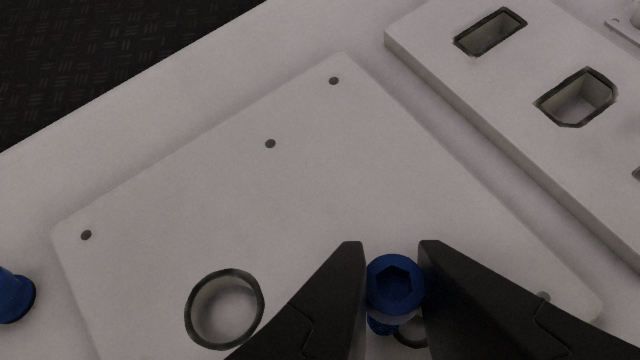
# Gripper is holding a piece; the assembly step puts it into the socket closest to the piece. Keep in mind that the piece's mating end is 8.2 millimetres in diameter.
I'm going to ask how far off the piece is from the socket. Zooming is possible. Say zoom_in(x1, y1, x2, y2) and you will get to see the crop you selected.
zoom_in(290, 180, 470, 360)
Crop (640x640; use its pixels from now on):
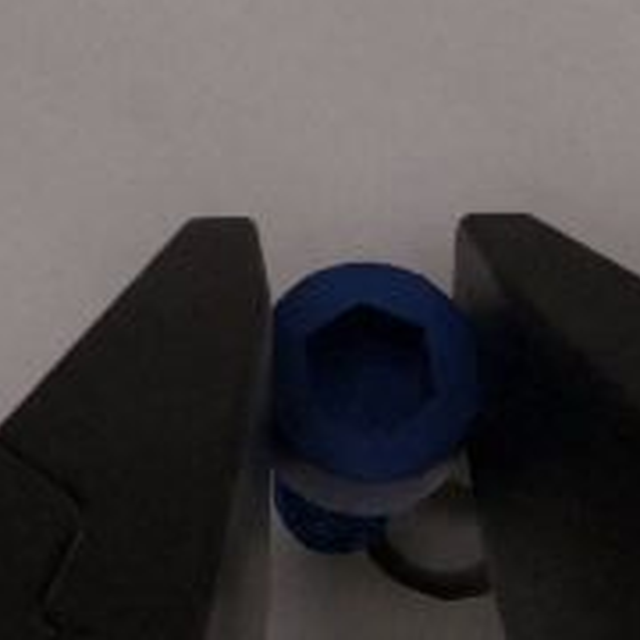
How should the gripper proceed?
Swing the piece's top 6 degrees to the left, pivoting on its leading end. Shift the piece 7.5 mm to the right. Then push it straight in.
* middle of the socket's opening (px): [442, 505]
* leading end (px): [331, 494]
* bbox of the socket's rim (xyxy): [377, 441, 508, 571]
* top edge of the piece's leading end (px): [328, 434]
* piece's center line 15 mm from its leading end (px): [350, 432]
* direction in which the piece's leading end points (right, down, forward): [0.03, 0.49, 0.87]
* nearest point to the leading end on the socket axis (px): [442, 496]
